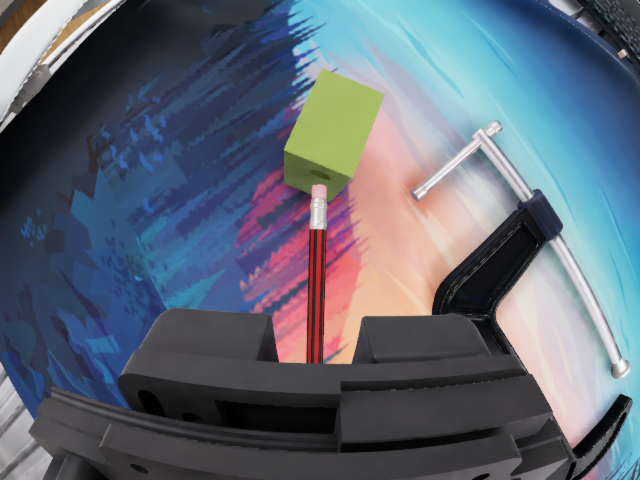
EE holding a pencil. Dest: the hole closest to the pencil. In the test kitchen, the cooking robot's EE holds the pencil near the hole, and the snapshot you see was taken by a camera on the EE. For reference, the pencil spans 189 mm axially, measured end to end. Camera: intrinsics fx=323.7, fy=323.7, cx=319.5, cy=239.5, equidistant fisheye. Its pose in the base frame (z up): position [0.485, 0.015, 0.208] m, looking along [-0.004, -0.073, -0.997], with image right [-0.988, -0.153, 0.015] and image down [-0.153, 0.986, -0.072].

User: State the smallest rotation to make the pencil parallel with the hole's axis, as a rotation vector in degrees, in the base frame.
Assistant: [0, 0, -20]
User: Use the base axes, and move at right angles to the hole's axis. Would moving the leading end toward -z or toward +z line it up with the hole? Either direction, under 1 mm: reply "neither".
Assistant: -z
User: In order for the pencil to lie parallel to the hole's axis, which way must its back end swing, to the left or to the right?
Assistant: Left
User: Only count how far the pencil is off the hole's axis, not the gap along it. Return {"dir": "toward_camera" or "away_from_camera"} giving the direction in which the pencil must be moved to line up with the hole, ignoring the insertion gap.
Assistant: {"dir": "away_from_camera"}
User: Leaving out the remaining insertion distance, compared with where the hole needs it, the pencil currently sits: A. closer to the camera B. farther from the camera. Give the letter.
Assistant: A
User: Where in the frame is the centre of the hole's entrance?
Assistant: (320, 174)
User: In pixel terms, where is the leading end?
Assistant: (319, 185)
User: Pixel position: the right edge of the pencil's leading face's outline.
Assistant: (326, 185)
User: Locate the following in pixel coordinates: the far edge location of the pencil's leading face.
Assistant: (318, 187)
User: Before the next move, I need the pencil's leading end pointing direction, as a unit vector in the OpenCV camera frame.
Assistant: [0.03, -1.00, 0.07]
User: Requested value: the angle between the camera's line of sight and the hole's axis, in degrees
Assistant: 75
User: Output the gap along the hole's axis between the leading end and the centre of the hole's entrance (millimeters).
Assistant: 6.9
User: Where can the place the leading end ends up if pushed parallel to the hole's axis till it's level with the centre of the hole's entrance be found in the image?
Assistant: (324, 173)
